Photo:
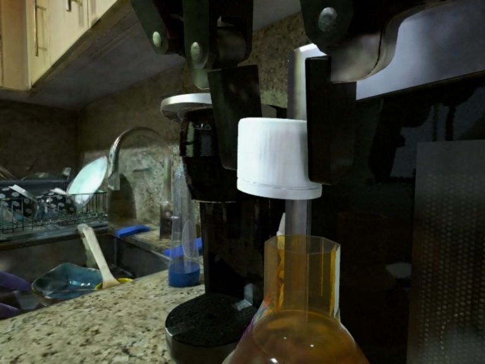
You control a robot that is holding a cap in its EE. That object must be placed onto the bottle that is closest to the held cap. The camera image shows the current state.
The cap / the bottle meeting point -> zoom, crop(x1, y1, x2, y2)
crop(200, 80, 430, 310)
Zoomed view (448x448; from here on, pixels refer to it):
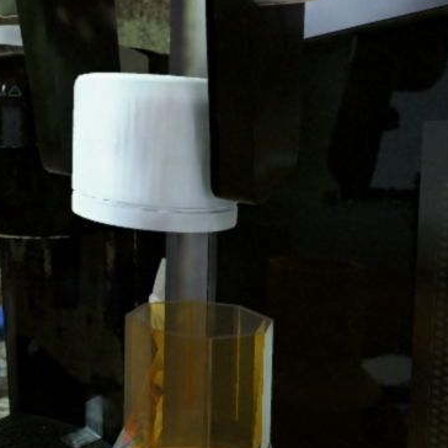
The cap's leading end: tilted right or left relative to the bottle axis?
left
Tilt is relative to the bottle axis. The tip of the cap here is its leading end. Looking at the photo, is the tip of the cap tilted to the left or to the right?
To the left.
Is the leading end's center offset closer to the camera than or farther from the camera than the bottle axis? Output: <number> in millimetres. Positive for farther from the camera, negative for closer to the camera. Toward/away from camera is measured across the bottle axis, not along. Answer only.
5.5
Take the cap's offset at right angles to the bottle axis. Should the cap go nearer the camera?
Yes
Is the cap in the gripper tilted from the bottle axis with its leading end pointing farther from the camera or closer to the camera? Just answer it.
farther
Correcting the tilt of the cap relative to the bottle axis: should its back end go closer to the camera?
no
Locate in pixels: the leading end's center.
[153, 214]
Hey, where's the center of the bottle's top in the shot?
[198, 317]
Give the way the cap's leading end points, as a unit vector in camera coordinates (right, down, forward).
[-0.07, 0.98, 0.17]
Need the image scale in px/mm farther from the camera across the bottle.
1.5
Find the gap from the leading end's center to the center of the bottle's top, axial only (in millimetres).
17.7 mm
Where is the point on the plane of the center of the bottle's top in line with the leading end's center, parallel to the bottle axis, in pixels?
[151, 306]
